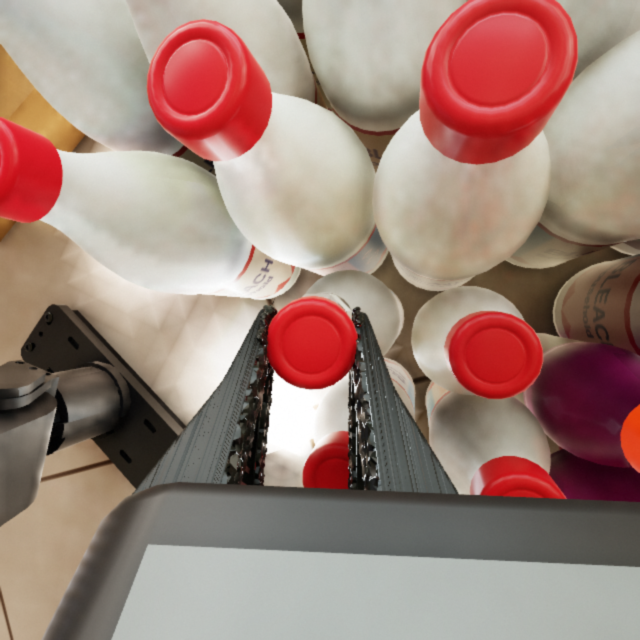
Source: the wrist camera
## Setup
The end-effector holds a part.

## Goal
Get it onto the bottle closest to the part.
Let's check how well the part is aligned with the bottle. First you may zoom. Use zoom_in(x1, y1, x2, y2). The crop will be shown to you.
zoom_in(250, 240, 430, 420)
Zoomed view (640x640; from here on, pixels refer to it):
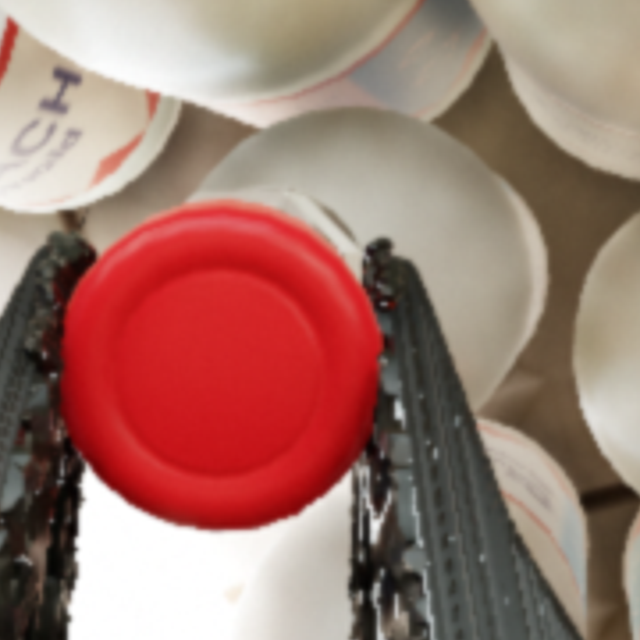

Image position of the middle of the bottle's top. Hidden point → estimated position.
[238, 298]

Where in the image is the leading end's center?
[223, 351]

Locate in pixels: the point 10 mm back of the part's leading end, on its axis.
[220, 367]

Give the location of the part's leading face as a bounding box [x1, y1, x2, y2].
[70, 198, 375, 501]

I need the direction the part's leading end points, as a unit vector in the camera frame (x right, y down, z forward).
[0.00, -0.09, 1.00]

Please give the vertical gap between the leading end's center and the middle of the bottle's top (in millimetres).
11 mm

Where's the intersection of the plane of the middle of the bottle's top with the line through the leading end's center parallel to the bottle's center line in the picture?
[251, 344]

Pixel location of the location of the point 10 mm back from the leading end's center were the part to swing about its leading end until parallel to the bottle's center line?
[192, 359]

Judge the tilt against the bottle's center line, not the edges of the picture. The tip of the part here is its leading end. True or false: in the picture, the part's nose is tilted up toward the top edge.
True

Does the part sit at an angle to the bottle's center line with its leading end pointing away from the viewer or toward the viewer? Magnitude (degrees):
Away, 13°

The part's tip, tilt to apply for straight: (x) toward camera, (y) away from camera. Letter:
x

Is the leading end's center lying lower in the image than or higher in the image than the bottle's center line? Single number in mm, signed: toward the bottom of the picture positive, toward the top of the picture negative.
5

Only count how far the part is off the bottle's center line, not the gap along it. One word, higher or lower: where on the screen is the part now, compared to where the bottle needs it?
lower
